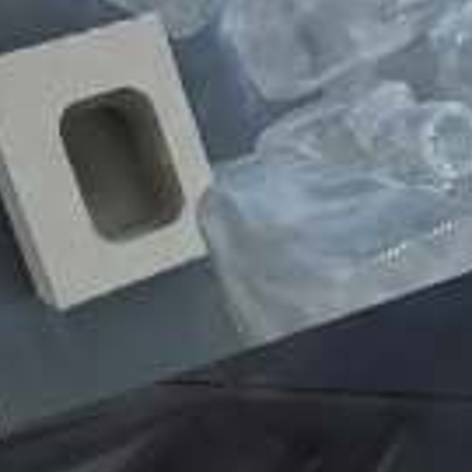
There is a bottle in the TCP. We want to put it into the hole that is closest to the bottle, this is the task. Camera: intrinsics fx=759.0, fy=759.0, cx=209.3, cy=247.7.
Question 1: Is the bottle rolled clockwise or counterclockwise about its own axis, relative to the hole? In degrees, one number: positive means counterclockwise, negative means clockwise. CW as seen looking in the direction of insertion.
5
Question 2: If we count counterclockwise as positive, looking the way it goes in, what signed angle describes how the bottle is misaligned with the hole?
5°
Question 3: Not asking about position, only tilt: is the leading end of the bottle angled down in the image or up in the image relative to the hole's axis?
Up
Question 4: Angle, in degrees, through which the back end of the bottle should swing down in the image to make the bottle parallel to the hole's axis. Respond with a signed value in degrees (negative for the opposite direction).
-11
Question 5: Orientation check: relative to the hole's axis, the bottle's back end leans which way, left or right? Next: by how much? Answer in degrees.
Left, 6°
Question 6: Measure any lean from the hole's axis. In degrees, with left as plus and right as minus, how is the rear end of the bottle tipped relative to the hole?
+6°
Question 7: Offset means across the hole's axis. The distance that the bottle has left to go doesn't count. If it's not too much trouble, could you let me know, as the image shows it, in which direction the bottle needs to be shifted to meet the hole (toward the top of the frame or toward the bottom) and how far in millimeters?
Toward the top of the frame, 20 mm
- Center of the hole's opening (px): (123, 165)
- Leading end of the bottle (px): (276, 254)
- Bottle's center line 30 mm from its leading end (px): (341, 303)
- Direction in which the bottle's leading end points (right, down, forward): [-0.21, -0.22, 0.95]
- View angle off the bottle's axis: 22°
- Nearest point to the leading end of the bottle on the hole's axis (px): (196, 135)
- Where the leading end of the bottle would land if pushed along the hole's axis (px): (181, 248)
